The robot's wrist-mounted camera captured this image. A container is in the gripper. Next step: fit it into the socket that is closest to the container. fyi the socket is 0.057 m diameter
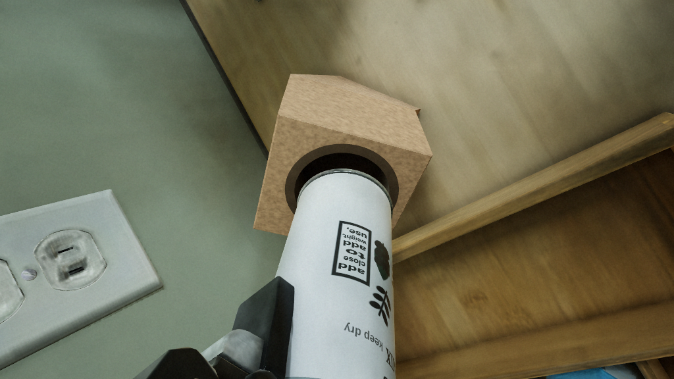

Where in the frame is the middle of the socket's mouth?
(341, 193)

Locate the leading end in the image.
(344, 208)

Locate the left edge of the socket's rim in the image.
(294, 194)

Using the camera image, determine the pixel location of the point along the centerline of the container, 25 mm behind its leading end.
(340, 240)

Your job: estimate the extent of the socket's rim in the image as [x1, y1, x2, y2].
[294, 152, 388, 228]

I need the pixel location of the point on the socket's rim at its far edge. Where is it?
(342, 228)

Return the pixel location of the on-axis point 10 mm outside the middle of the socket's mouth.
(341, 204)

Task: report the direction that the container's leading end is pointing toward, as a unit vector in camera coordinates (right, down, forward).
[0.10, -0.57, 0.82]

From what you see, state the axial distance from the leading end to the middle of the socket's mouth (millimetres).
23

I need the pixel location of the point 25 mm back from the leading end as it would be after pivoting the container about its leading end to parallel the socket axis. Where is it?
(345, 241)

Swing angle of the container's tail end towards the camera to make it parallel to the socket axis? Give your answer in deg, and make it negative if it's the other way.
-1

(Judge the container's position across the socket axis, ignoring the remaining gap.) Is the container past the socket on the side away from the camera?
No

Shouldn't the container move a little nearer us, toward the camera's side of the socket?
No

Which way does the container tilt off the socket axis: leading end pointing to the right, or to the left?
right

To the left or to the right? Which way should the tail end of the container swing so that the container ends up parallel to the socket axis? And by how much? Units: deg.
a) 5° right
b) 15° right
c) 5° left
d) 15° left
a
